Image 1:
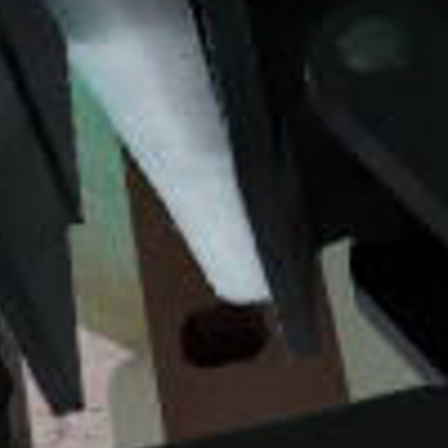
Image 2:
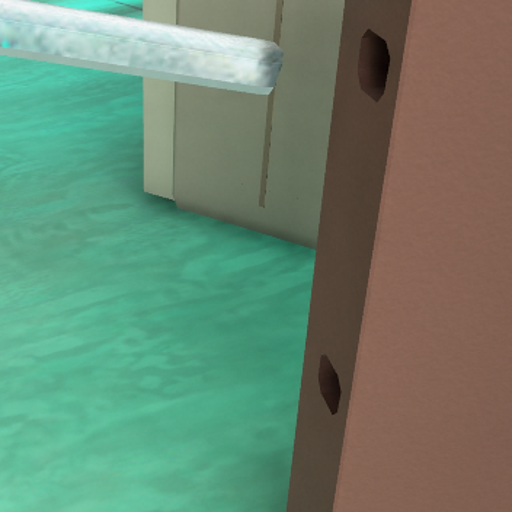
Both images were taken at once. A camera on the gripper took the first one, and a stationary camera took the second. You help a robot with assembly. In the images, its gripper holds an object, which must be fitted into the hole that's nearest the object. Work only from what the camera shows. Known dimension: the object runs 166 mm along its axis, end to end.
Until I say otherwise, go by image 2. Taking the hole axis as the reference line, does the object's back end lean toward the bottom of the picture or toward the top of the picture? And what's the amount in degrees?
up, 14°

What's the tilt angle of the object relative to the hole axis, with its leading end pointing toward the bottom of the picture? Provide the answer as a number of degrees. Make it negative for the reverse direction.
14

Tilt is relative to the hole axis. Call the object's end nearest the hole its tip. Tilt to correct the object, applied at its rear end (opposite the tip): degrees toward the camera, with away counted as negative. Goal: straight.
-5°

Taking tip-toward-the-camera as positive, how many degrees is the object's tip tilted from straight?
-5 degrees

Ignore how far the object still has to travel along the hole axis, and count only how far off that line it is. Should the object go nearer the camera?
Yes

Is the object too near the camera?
No
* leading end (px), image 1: (255, 275)
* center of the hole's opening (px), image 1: (222, 334)
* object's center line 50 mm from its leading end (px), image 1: (210, 175)
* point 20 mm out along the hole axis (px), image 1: (198, 270)
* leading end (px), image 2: (271, 68)
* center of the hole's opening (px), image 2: (372, 65)
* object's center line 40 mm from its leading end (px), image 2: (16, 25)
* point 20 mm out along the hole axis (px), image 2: (236, 78)
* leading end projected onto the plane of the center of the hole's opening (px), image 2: (356, 61)
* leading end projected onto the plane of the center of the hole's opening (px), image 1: (268, 316)
